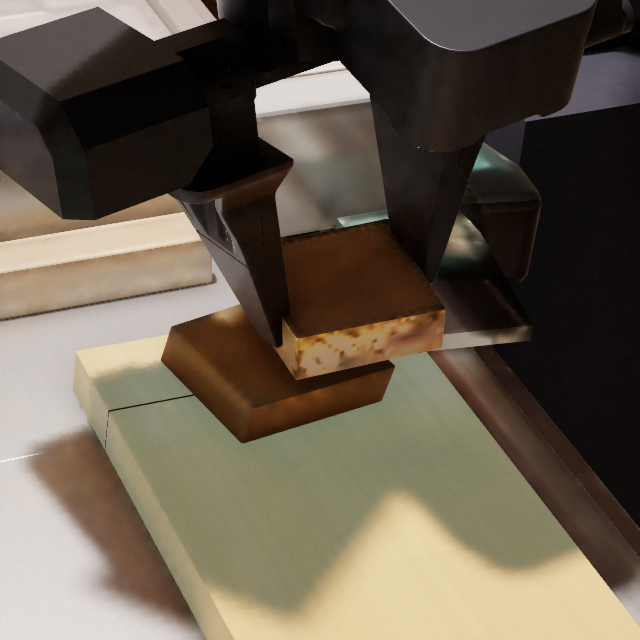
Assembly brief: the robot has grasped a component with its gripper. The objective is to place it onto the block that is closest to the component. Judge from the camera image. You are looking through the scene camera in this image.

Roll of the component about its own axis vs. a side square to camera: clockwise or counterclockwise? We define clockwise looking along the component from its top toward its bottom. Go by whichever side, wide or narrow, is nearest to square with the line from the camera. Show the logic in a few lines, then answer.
Across its bottom, its midline runs from x=260, y=335 to x=417, y=304
Square to the camera, that would run from x=257, y=318 to x=422, y=322
So it's rolled about 20° counterclockwise
Final answer: Counterclockwise

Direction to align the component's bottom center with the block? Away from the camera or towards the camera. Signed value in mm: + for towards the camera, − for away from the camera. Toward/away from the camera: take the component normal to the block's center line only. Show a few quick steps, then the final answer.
Bottom at x=339, y=320, block at x=282, y=344
Gap along the axis ≈ 7.5 mm
Pushed straight on, it lands at x=337, y=341
Its miss has a component of 8.9 px away from the camera
Scale that way ≈ 2.09 px/mm
Offset = 8.9 / 2.09 = 4.3 mm
Final answer: 4.3

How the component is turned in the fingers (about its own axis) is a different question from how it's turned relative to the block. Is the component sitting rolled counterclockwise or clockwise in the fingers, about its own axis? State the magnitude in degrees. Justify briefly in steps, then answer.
Across its bottom, its midline runs from x=260, y=335 to x=417, y=304
Square in the fingers, that would run from x=269, y=347 to x=407, y=293
So it's rolled about 15° clockwise
Final answer: 15° clockwise

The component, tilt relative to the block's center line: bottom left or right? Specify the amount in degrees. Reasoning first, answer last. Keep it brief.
Bottom at x=339, y=320
10 mm back along its center line: x=340, y=291
If it were straight, that would be at x=342, y=291
The difference has a component of 2.4 px left
At about 3.58 px/mm, that's 2.4 / 3.58 = 0.7 mm
Its top leans asin(0.7 / 10) = 4° that way, so its bottom points right
Final answer: 4° right

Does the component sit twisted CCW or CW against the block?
It sits twisted 15° CW.

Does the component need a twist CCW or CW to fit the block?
It needs a 15° twist CCW.
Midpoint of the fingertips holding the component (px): x=352, y=306
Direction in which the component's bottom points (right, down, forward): [-0.01, 0.80, 0.60]
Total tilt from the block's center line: 4°
